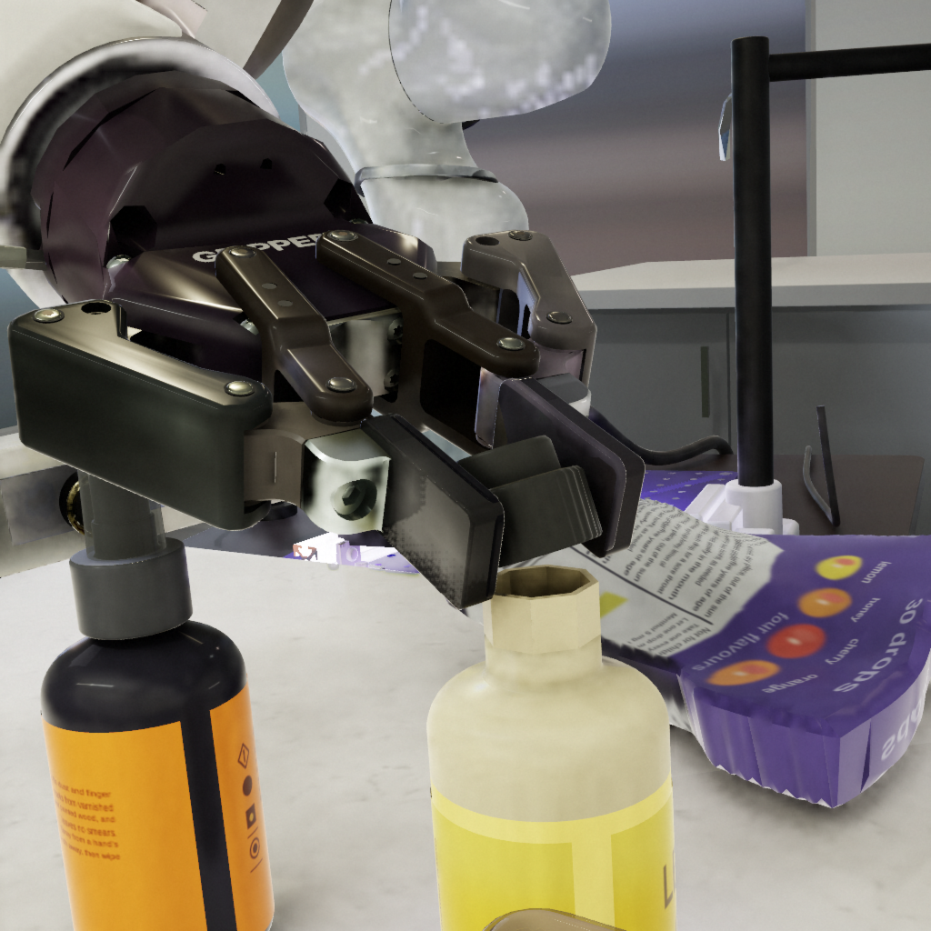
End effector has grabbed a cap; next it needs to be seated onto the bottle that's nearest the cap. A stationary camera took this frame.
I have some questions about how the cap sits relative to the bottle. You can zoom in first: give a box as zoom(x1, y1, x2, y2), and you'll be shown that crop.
zoom(410, 410, 650, 650)
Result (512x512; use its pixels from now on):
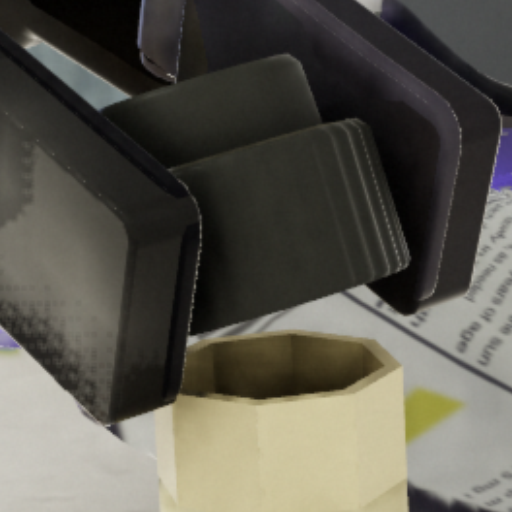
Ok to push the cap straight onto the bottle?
Not yet. Swing the cap's rear end 14° right and 13° towards the camera, pivoting on its bottom. Move the cap 0.1 cm away from the camera. Then push it straight on.
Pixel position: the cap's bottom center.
(261, 309)
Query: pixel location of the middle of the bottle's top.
(275, 365)
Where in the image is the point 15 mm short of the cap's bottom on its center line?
(211, 143)
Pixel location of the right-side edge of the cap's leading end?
(412, 264)
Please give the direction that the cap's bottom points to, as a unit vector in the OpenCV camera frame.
[0.29, 0.96, -0.04]
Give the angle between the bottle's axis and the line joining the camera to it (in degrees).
73
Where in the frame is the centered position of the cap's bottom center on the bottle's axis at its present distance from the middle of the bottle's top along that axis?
(271, 303)
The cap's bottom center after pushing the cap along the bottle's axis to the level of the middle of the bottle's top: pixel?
(264, 371)
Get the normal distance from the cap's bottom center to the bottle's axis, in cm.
0.2
